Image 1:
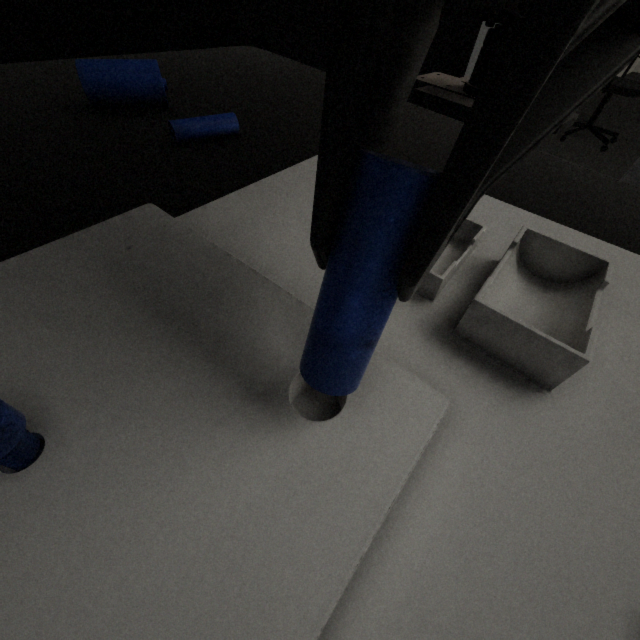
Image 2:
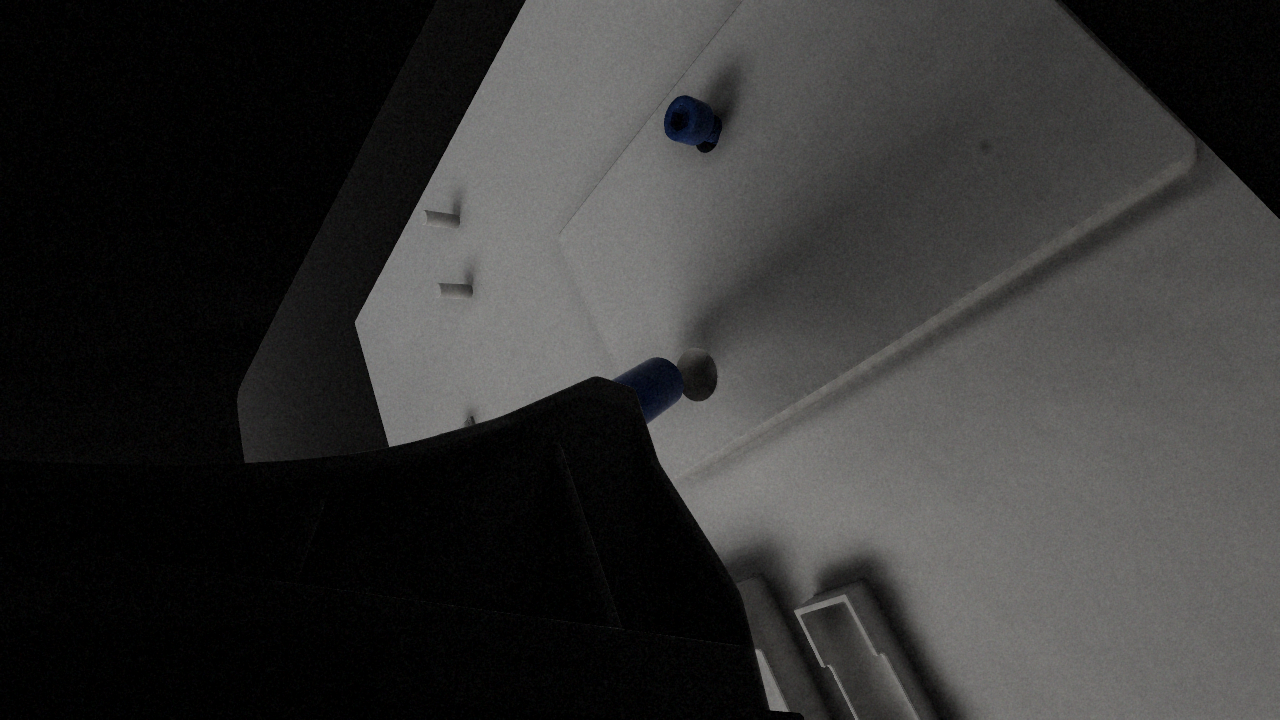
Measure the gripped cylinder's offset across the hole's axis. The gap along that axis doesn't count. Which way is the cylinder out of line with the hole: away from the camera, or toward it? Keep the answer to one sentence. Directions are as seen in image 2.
It is out of line away from the camera.

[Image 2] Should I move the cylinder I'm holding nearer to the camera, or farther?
I should move it nearer.

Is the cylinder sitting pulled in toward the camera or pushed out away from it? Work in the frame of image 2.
Pushed out away from the camera, 2.2 mm.

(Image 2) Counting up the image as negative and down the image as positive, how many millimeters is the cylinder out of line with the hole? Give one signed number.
+1.0 mm

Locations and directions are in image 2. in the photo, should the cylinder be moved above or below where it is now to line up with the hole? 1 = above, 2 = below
1

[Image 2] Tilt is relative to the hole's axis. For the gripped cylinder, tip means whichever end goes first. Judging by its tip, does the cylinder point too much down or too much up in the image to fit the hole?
up

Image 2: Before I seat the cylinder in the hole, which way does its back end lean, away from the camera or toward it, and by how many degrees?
Toward the camera, by 11 degrees.

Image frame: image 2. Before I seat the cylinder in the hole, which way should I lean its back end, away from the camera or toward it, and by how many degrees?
Away from the camera, by 11 degrees.

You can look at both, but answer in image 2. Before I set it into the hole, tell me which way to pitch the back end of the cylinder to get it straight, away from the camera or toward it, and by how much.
Away from the camera by 11°
